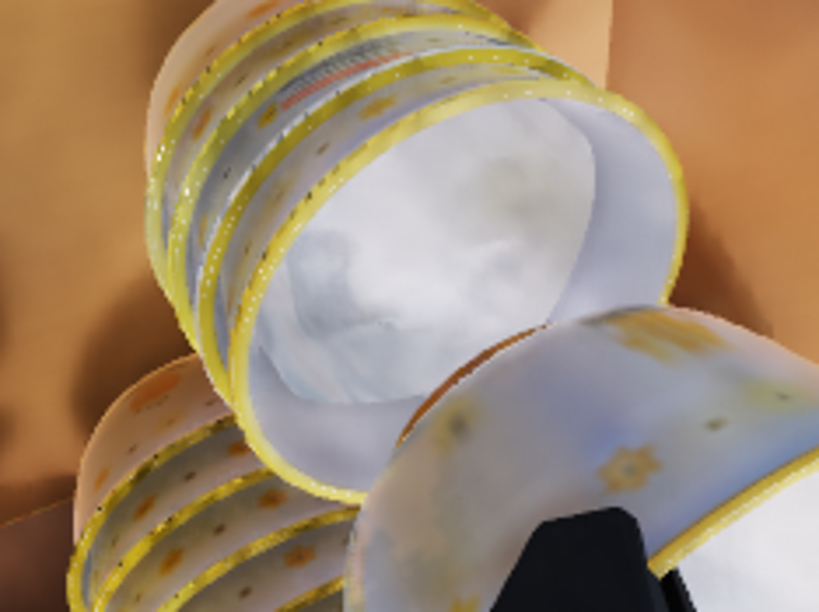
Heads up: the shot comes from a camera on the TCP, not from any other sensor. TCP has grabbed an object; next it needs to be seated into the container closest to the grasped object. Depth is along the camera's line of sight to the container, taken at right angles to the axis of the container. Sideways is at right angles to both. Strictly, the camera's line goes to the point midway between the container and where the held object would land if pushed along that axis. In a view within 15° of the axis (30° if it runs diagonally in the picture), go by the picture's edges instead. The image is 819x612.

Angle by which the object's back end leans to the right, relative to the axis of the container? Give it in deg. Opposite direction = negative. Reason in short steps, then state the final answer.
Leading end at [511, 432]
20 mm back along its center line: [564, 500]
If it were straight, that would be at [561, 498]
The difference has a component of 1.2 px to the right
At about 5.07 px/mm, that's 1.2 / 5.07 = 0.2 mm
Its back end leans asin(0.2 / 20) = 1° that way, so its leading end points to the left
Final answer: 1
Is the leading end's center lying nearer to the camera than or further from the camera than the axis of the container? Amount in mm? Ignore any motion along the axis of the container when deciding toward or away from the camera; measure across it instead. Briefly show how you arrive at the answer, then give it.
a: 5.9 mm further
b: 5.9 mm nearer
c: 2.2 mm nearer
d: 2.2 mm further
Leading end at [511, 432], container at [486, 318]
Gap along the axis ≈ 34.1 mm
Pushed straight in, it lands at [436, 335]
Its miss has a component of 16.7 px nearer to the camera
Scale that way ≈ 2.81 px/mm
Offset = 16.7 / 2.81 = 5.9 mm
Final answer: b
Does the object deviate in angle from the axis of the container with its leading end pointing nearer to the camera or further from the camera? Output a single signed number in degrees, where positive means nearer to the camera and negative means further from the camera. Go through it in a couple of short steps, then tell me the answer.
If it were straight, the object would be seen about 56° from end-on
It's seen about 59° from end-on
Its back end leans 59 - 56 = 3° further from the camera, so its leading end points nearer to the camera
Final answer: 3
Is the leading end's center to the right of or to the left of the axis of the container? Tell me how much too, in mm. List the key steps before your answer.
Leading end at [511, 432], container at [486, 318]
Gap along the axis ≈ 34.1 mm
Pushed straight in, it lands at [436, 335]
Its miss has a component of 49.8 px to the left
Scale that way ≈ 4.3 px/mm
Offset = 49.8 / 4.3 = 11.6 mm
Final answer: left, 11.6 mm
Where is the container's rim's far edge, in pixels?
[564, 422]
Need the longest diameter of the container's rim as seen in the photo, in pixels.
486 px
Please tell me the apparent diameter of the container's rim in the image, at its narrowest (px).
321 px
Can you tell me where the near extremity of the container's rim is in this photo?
[370, 163]
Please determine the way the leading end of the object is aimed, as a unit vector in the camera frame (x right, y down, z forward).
[-0.57, -0.61, 0.55]
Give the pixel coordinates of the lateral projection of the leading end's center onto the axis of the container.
[563, 410]
